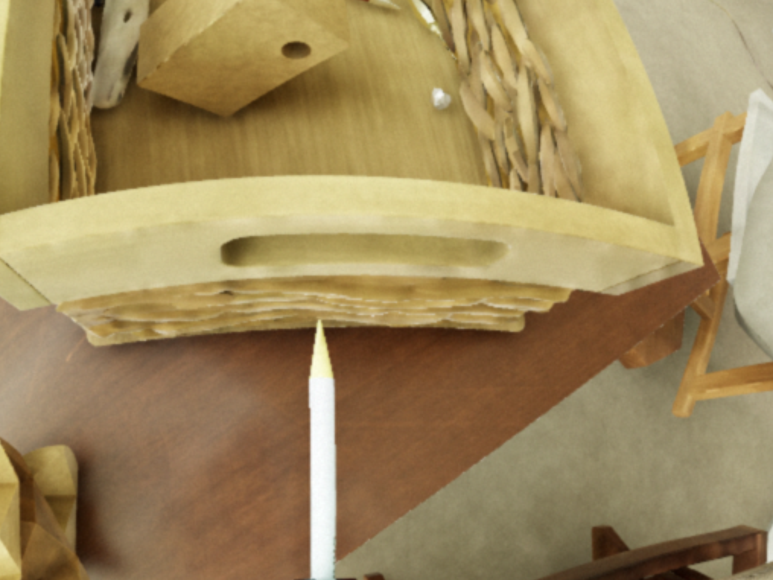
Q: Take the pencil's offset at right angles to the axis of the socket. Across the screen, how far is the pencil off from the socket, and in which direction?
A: 1.8 mm to the right

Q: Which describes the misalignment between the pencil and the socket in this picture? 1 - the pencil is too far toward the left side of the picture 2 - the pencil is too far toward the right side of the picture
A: 2

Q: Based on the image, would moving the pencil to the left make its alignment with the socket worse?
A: No
